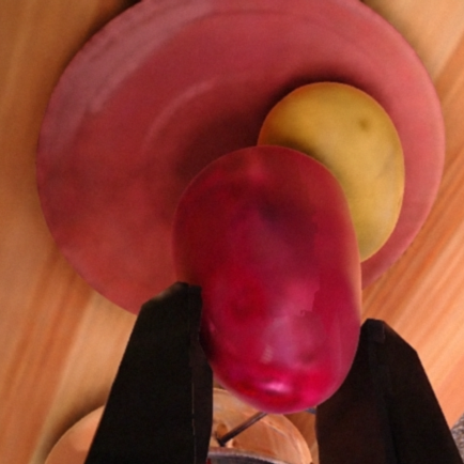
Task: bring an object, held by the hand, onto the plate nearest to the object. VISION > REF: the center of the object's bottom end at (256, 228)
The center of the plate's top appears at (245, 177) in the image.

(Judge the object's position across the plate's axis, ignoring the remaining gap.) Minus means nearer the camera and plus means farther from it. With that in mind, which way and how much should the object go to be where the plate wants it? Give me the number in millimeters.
+5 mm

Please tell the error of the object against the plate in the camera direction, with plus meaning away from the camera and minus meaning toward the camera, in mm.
-5 mm

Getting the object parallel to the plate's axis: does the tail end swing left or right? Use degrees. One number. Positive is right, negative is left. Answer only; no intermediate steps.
2

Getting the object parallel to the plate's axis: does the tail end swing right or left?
right

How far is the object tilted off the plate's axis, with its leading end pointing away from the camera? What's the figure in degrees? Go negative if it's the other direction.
-1
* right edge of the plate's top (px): (418, 138)
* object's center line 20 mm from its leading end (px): (267, 290)
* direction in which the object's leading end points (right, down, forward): [-0.11, -0.62, 0.78]
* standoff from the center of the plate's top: 28 mm
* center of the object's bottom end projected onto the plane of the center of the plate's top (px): (241, 160)
